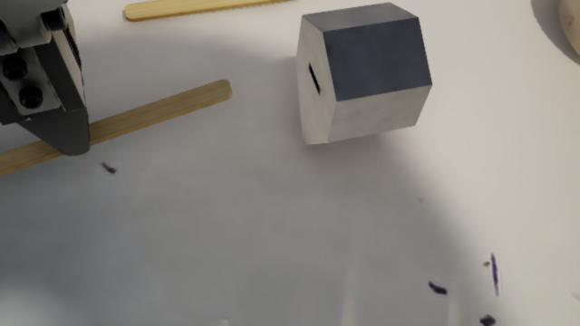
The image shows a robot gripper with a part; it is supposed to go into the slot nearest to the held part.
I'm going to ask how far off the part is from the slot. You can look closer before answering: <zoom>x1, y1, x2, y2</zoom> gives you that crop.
<zoom>110, 0, 350, 240</zoom>
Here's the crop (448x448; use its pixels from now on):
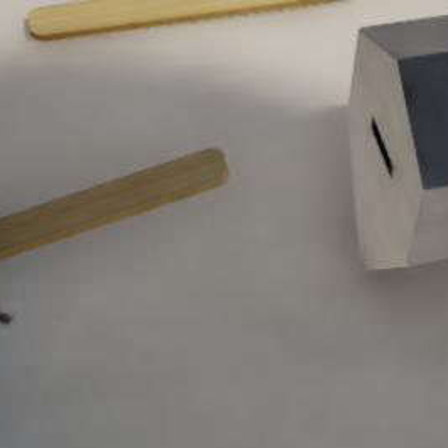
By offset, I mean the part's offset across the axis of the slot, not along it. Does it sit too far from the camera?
Yes.
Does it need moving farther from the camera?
No.
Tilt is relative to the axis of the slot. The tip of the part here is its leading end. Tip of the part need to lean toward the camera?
No
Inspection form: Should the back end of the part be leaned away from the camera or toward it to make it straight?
The back end should be leaned 11.2° toward the camera.
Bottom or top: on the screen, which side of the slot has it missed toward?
top
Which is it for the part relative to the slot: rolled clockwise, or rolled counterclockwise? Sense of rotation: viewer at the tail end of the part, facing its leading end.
counterclockwise
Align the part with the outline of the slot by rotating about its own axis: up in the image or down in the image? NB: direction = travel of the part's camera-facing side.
down
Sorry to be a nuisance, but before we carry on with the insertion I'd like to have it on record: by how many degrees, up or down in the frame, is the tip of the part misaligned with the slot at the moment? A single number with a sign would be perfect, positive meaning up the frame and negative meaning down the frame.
+8.9°
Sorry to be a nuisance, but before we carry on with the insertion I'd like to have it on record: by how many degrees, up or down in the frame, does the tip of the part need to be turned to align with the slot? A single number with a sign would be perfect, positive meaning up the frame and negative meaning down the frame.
-8.9°
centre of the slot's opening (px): [381, 146]
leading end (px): [226, 162]
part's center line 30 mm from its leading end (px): [50, 222]
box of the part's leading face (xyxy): [221, 144, 232, 181]
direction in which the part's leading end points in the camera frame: [0.95, -0.32, 0.01]
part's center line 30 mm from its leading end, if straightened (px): [38, 194]
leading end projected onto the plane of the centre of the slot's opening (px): [374, 138]
